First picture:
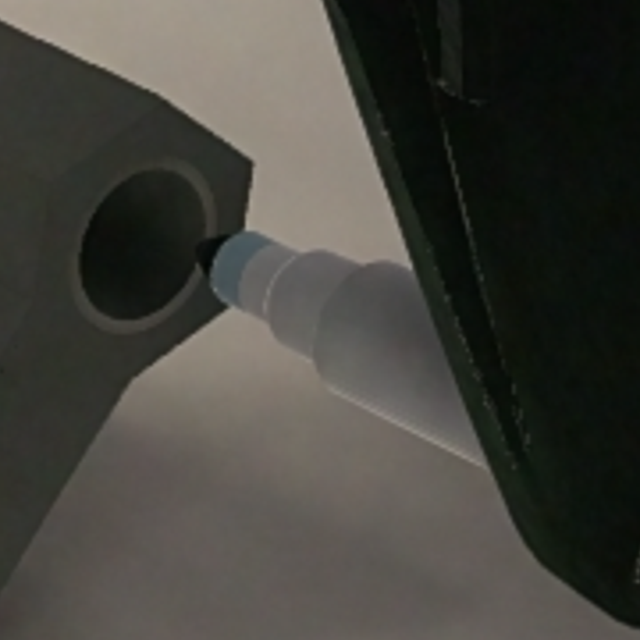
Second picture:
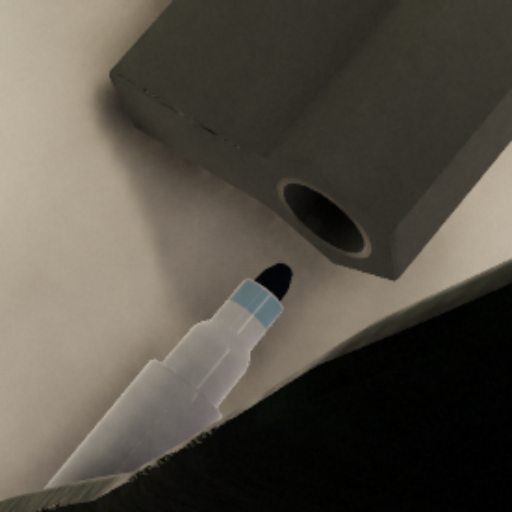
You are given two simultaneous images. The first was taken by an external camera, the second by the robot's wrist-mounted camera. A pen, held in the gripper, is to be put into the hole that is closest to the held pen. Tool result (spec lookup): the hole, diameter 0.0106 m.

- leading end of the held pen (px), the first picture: (202, 248)
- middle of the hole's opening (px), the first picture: (142, 245)
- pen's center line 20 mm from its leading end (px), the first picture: (406, 347)
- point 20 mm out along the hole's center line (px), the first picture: (339, 342)
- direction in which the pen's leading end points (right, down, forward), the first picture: [-0.55, -0.32, 0.78]
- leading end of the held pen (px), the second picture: (287, 266)
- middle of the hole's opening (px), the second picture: (323, 218)
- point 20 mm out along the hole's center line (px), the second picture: (202, 362)
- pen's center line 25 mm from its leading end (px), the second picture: (130, 456)
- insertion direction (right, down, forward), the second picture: [0.64, -0.76, 0.10]
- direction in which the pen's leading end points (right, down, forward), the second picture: [0.64, -0.76, 0.10]
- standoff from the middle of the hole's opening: 7 mm
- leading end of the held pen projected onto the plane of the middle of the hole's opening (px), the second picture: (331, 214)
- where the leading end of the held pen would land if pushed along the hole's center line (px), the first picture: (133, 214)
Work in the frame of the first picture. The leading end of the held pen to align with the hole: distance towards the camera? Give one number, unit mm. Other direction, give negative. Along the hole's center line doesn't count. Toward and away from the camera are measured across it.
-2
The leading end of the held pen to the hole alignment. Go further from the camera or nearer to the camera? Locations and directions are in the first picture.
further
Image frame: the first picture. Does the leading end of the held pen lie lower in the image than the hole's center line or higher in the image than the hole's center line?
higher
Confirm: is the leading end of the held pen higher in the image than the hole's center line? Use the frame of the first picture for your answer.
yes
